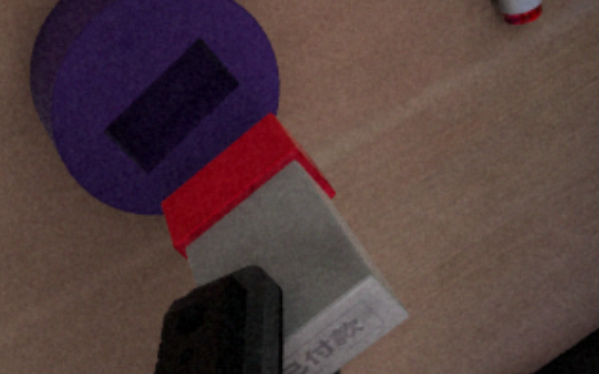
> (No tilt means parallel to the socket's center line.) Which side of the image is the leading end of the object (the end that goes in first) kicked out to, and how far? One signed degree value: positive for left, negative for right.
-10°
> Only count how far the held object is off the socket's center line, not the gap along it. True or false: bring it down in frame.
False
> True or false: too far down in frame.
True
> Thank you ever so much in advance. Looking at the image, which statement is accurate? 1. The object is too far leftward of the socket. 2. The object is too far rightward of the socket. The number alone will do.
2
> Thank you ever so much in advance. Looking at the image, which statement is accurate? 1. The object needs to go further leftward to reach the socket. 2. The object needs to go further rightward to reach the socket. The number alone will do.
1
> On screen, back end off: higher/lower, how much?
Lower, 5°
